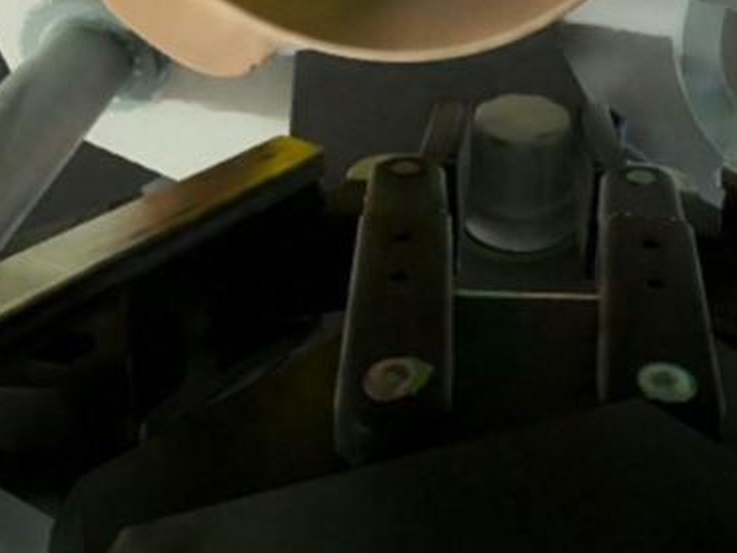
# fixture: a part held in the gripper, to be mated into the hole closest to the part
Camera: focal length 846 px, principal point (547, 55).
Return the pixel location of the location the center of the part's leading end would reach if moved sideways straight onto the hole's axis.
(520, 200)
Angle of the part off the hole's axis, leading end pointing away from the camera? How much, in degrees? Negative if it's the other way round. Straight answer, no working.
-1
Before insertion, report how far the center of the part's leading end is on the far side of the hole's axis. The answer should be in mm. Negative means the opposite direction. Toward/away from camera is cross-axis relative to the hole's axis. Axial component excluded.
-4.6
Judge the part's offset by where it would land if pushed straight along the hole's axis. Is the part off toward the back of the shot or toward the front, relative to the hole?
Toward the front
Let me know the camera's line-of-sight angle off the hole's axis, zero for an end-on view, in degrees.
51°
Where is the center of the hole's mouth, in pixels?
(520, 209)
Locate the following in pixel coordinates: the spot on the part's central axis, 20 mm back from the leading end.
(521, 134)
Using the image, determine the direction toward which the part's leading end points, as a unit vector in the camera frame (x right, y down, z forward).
[-0.02, 0.89, 0.46]
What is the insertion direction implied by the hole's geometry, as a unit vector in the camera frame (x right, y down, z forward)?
[0.03, 0.88, 0.48]
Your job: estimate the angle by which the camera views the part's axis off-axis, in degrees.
52°
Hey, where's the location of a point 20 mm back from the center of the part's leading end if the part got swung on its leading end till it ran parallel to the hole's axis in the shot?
(515, 135)
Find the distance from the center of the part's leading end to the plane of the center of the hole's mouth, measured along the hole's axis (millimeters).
2.4 mm
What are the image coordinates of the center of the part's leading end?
(520, 214)
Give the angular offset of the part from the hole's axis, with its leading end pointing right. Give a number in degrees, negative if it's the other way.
-3
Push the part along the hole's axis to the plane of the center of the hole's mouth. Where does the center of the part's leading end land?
(521, 223)
